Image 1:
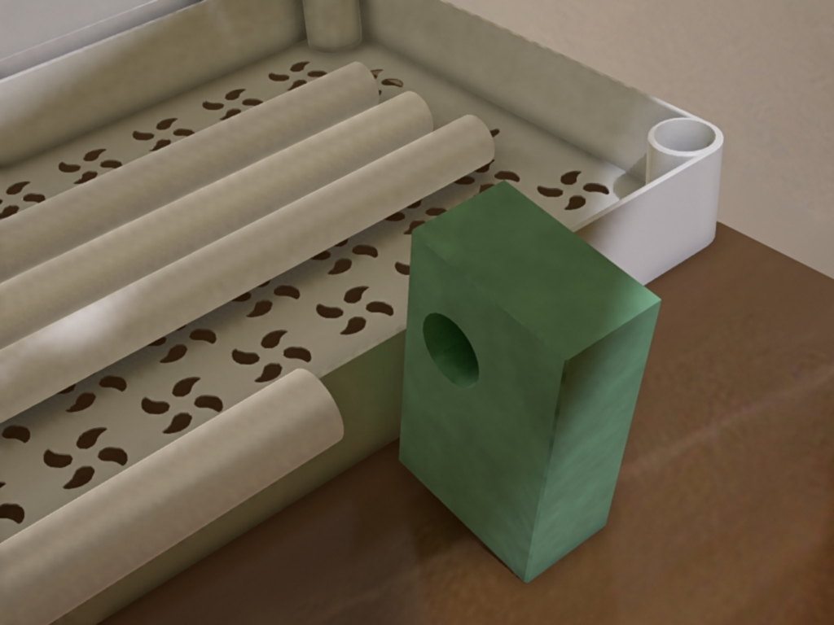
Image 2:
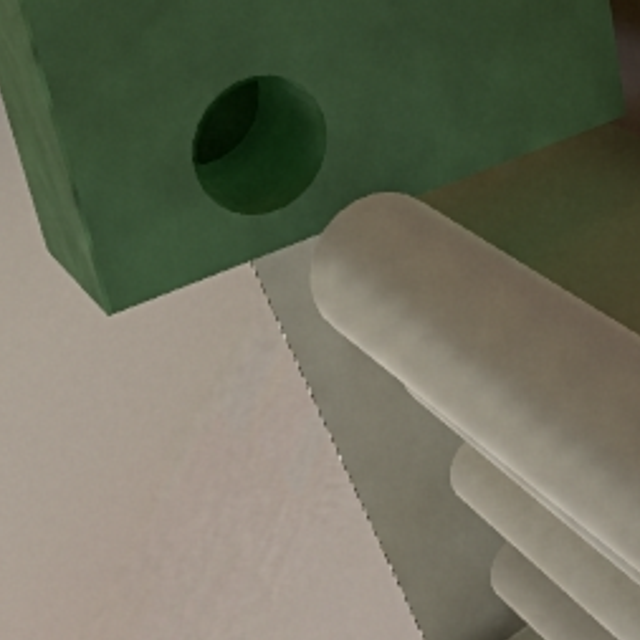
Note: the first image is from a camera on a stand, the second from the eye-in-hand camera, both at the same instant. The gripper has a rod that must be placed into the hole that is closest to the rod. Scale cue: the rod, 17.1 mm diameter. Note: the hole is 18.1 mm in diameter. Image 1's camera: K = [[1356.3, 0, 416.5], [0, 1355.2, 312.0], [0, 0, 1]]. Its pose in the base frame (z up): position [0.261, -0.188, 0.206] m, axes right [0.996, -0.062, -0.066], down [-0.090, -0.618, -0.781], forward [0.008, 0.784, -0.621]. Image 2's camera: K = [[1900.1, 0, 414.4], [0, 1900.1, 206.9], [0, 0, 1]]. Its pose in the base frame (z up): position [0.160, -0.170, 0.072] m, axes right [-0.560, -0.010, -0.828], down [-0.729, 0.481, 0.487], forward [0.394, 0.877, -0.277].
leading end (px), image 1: (317, 405)
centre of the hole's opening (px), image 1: (450, 350)
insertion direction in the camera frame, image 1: [0.76, -0.44, 0.47]
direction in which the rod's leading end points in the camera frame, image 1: [0.76, -0.45, 0.47]
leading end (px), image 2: (379, 265)
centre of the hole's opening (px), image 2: (260, 145)
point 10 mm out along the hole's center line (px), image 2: (292, 168)
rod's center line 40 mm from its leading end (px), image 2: (568, 398)
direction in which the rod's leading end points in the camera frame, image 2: [-0.46, -0.29, 0.84]
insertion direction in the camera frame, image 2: [-0.45, -0.30, 0.84]
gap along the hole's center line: 32 mm
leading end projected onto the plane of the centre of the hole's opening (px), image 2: (269, 184)
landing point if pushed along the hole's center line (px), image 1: (434, 336)
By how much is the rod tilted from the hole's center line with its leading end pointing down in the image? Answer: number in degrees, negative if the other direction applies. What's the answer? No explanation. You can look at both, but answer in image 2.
0
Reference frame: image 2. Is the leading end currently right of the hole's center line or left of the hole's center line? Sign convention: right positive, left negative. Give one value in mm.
1
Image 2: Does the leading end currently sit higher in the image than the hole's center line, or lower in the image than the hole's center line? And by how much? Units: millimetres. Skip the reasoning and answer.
lower, 5 mm
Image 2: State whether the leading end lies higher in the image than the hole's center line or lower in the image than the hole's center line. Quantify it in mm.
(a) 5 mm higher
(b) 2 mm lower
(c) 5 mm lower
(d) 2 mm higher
c
